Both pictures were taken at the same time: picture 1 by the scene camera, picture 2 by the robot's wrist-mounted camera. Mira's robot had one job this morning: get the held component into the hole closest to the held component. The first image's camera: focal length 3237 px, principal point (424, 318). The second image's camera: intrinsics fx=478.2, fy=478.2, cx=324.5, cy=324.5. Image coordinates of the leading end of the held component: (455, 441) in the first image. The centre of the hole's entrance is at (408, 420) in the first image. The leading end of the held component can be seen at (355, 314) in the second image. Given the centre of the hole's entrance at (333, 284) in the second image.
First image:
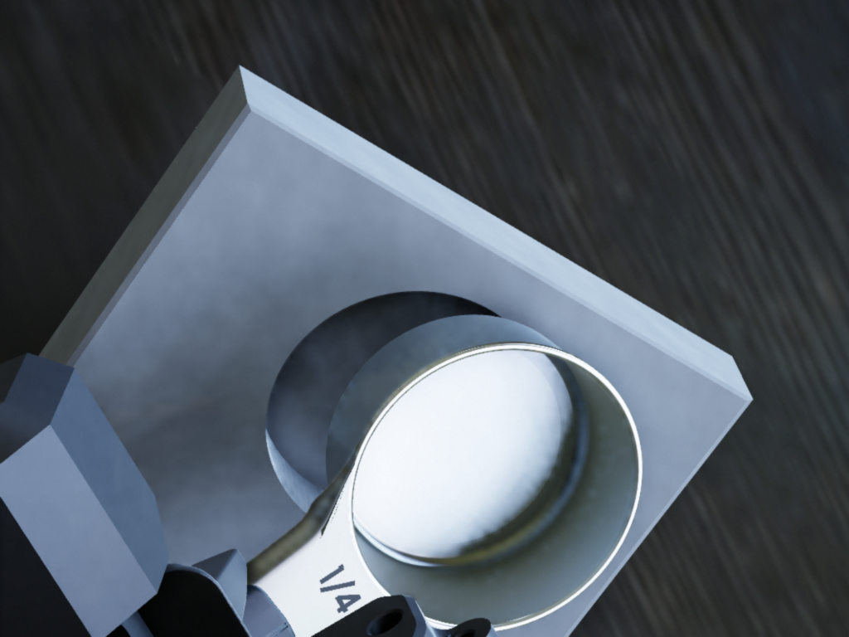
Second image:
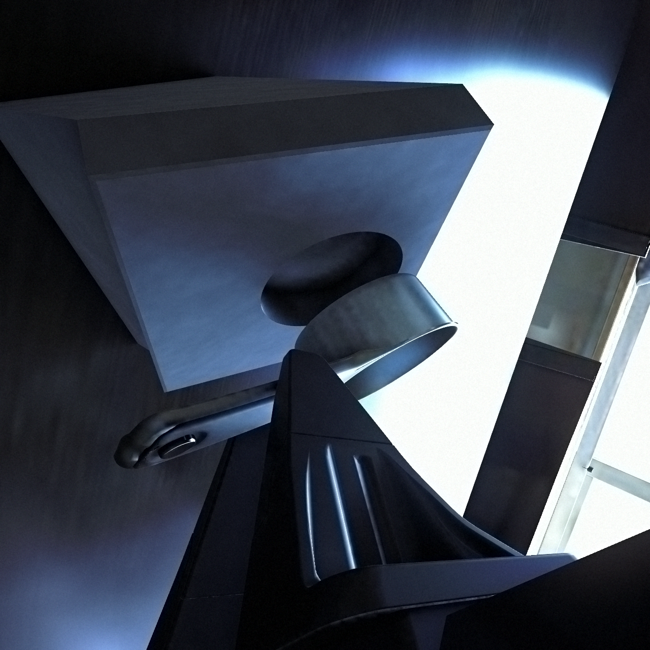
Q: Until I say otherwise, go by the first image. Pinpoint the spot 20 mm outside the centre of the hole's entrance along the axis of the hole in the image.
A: (421, 468)
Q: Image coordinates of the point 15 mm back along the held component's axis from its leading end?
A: (479, 470)
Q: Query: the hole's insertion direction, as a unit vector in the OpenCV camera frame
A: [-0.13, -0.43, 0.89]
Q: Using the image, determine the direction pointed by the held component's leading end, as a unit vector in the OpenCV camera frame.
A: [-0.30, -0.33, 0.89]
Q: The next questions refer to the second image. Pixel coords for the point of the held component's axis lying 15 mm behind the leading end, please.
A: (375, 347)
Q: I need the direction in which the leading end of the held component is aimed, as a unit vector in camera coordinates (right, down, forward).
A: [-0.48, -0.82, 0.31]
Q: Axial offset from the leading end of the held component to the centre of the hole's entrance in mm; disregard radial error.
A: 12.1 mm
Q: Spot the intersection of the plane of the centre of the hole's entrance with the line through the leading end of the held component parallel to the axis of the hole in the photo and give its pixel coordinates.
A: (343, 289)
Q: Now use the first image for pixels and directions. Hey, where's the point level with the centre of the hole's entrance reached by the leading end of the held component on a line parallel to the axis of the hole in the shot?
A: (447, 413)
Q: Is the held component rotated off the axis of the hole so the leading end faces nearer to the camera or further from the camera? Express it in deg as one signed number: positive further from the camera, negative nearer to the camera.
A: 3
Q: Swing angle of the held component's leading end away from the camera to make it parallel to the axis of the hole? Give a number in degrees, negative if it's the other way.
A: -3
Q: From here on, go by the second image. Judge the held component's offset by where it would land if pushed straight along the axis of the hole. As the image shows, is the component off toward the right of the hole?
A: Yes
